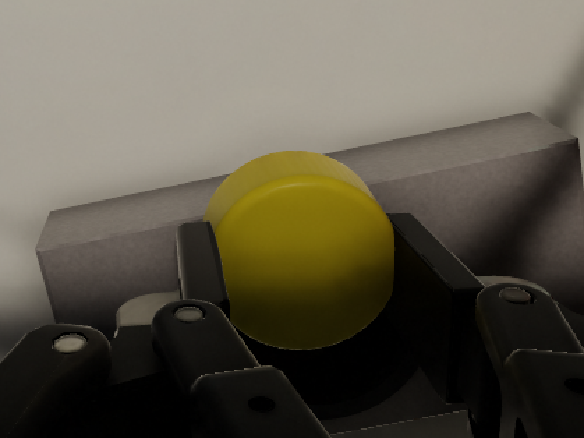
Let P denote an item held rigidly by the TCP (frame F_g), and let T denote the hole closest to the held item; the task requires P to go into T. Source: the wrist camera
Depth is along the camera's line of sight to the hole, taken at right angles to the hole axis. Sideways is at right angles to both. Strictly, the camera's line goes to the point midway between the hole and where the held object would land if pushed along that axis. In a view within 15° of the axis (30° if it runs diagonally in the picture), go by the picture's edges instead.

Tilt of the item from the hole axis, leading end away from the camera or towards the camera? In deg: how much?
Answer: 1° towards
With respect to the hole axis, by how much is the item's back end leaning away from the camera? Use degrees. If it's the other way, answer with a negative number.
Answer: +1
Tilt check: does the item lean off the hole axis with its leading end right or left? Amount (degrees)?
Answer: 1° right
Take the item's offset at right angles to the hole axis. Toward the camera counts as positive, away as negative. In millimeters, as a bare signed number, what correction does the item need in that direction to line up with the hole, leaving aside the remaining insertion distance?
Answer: -23.6
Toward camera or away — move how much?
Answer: 23.6 mm away from the camera.
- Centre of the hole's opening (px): (321,321)
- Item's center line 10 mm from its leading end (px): (297,254)
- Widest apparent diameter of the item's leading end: 179 px
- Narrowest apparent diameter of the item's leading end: 162 px
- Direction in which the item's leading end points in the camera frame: [0.02, -0.27, 0.96]
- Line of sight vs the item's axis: 26°
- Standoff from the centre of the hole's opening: 1.0 mm
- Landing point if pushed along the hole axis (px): (289,232)
